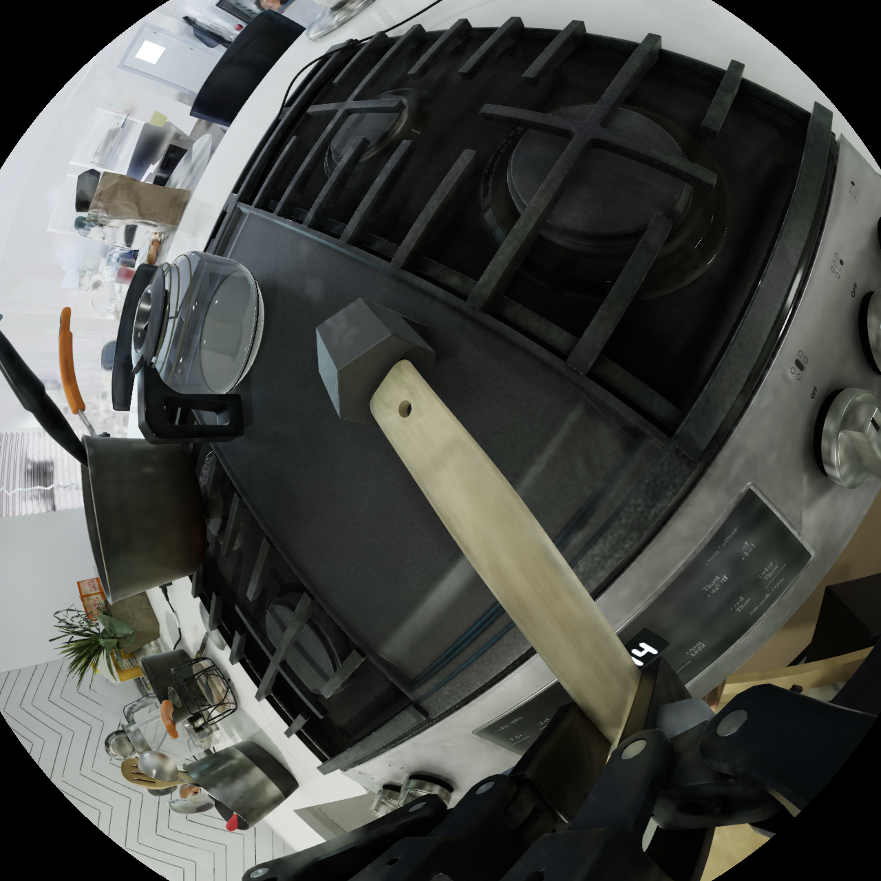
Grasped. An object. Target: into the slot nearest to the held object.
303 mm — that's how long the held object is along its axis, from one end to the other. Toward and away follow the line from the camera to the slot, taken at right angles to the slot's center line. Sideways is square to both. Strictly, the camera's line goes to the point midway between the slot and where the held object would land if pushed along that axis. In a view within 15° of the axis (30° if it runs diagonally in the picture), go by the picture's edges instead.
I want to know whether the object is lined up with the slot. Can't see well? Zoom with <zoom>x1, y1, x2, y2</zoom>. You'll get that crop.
<zoom>270, 290, 560, 580</zoom>
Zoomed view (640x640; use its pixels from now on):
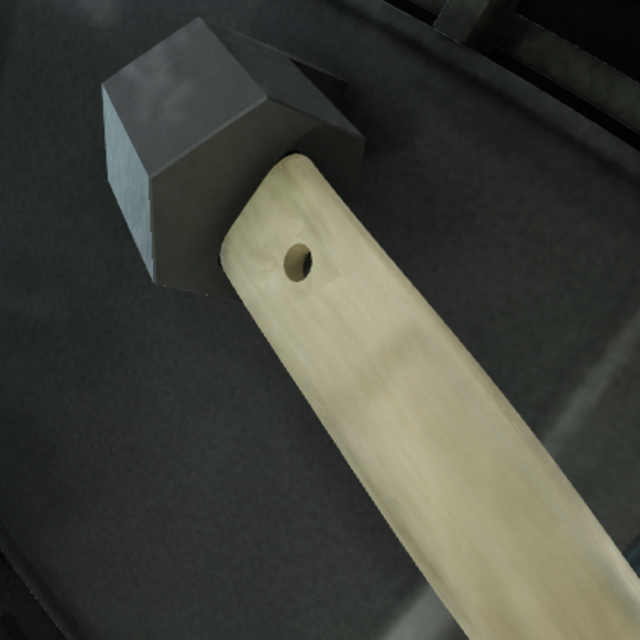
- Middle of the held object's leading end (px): (257, 205)
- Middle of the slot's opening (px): (259, 211)
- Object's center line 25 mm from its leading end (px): (325, 301)
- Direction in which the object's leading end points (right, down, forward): [-0.52, -0.71, 0.48]
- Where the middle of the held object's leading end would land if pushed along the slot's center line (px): (250, 195)

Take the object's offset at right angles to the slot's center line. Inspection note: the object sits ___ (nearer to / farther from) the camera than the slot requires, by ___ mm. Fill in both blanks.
Nearer to, 4.4 mm

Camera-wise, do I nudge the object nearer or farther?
farther

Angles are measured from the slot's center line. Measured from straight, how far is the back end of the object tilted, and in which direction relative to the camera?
7°, away from the camera
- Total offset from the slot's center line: 4.4 mm
